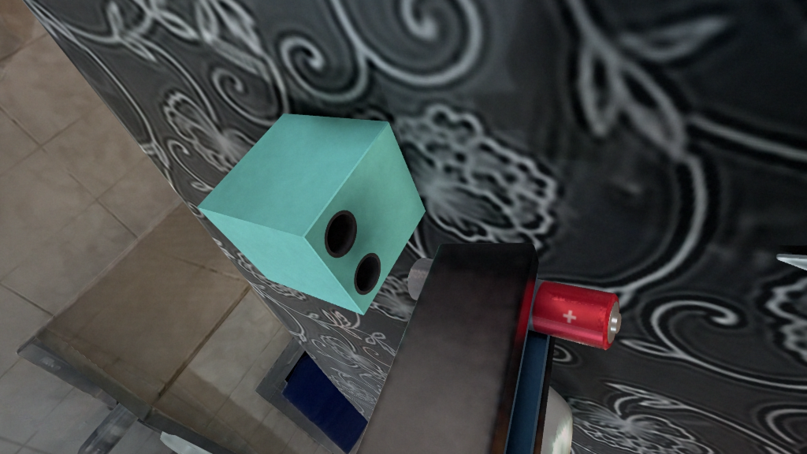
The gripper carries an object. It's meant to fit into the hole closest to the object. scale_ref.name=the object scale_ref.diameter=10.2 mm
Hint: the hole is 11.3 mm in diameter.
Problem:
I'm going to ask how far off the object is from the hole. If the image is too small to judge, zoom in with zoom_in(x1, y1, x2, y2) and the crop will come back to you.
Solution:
zoom_in(310, 60, 630, 380)
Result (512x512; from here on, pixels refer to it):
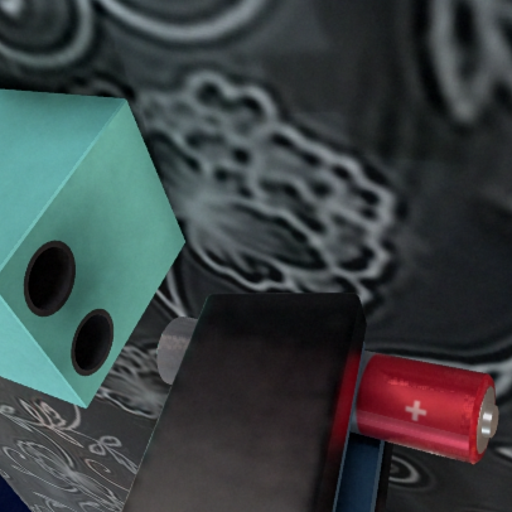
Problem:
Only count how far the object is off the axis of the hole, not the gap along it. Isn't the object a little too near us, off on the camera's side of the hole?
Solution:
Yes
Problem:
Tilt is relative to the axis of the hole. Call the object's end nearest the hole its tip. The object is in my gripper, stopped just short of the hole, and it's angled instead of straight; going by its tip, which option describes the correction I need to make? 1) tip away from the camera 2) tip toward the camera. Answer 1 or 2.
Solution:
2
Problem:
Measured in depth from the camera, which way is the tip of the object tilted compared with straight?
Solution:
Away from the camera
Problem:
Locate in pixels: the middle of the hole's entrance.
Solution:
(50, 278)
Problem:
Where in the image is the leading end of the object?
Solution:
(174, 349)
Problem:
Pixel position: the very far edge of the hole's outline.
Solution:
(69, 284)
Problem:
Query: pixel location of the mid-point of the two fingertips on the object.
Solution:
(304, 366)
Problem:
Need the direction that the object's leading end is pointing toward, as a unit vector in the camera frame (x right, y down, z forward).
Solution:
[-0.79, -0.11, 0.61]
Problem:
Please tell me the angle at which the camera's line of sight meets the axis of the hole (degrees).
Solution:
51
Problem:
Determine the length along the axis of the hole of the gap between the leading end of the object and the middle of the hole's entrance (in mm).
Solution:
28.0
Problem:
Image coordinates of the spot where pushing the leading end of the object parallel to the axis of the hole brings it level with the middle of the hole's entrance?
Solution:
(34, 308)
